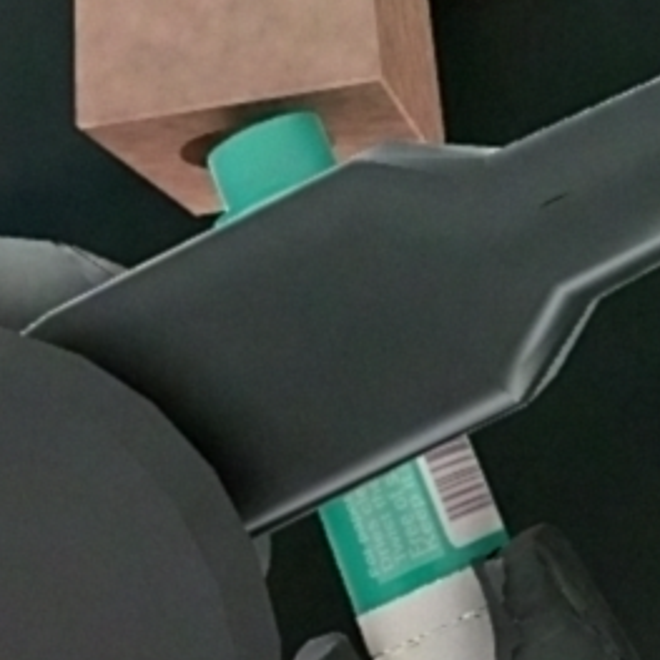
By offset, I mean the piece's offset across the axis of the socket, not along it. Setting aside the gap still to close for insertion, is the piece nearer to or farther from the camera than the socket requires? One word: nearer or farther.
nearer

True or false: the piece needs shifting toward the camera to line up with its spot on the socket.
False

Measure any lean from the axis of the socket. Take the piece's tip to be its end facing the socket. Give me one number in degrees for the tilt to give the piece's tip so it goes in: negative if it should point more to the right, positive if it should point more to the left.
-16.9°

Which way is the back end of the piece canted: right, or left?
It's canted right.

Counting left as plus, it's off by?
-1 mm

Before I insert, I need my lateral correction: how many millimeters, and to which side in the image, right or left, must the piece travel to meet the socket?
1 mm, left

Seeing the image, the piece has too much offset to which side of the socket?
The right
